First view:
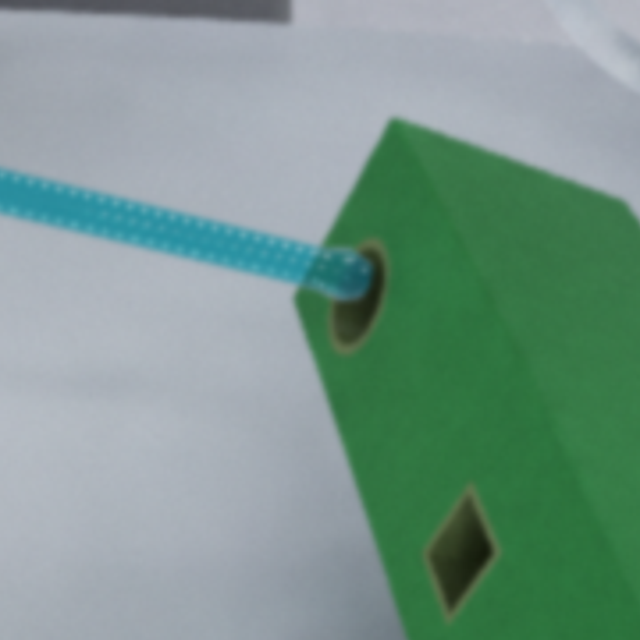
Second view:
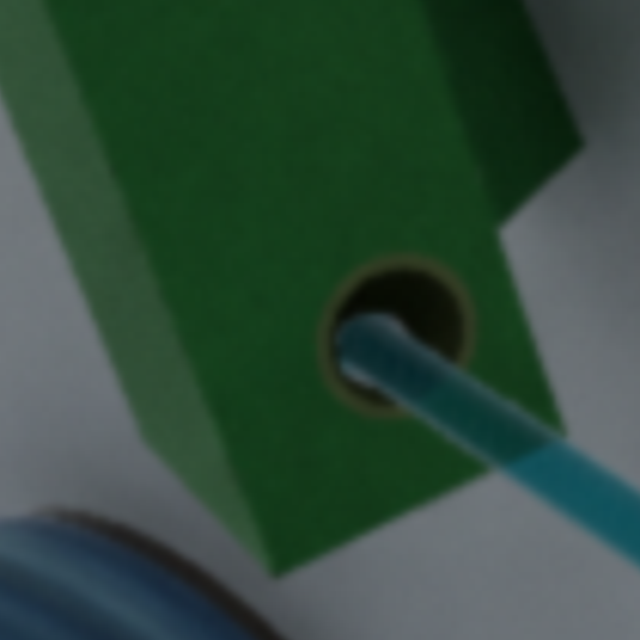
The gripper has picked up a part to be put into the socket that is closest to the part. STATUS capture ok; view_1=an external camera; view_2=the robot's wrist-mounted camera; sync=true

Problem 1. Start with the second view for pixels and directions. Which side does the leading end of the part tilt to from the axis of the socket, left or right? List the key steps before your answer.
Leading end at (358, 338)
30 mm back along its center line: (556, 472)
If it were straight, that would be at (531, 483)
The difference has a component of 26.0 px right
At about 15.16 px/mm, that's 26.0 / 15.16 = 1.7 mm
Its tail end leans asin(1.7 / 30) = 3° that way, so its leading end points left
=> left
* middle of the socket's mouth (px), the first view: (358, 296)
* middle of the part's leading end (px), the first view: (367, 280)
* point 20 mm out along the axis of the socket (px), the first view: (171, 241)
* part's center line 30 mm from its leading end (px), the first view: (68, 207)
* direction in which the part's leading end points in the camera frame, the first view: [0.92, 0.22, 0.31]
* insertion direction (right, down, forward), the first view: [0.90, 0.26, 0.34]
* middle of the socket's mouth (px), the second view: (397, 337)
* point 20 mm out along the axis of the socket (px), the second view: (510, 428)
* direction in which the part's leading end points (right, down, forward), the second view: [-0.54, -0.33, 0.77]
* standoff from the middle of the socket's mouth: 0.8 mm
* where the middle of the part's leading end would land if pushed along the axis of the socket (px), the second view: (354, 335)
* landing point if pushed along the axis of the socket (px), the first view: (374, 282)
